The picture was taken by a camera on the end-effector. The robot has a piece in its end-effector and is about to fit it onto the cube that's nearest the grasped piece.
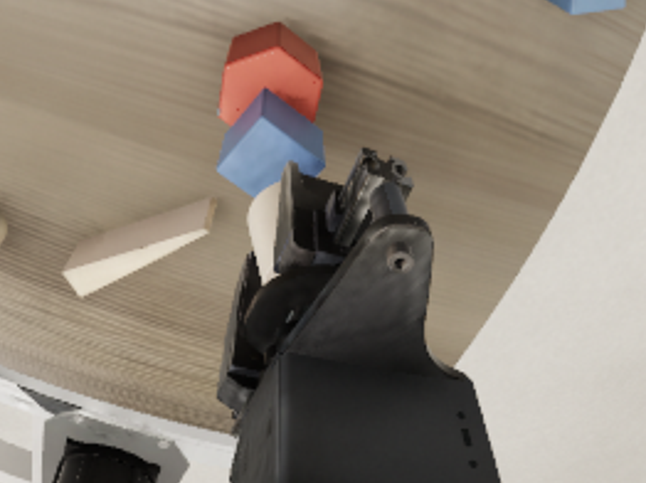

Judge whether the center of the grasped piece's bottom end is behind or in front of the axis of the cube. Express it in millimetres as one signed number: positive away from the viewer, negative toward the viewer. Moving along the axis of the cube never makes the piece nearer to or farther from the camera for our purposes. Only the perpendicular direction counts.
2.8

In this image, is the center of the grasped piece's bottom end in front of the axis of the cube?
no

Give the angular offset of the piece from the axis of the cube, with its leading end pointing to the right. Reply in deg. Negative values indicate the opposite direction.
-13.0

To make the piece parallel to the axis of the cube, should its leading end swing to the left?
no

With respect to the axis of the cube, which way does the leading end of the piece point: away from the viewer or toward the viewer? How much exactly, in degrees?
toward, 5.0°

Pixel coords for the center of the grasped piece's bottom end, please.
x=292, y=215

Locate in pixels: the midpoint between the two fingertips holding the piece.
x=300, y=226

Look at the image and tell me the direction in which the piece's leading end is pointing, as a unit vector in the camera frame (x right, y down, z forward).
[-0.19, -0.48, 0.86]

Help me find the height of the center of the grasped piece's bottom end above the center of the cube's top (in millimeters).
24.4 mm

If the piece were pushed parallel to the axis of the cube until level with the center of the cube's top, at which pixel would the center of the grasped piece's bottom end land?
x=292, y=176
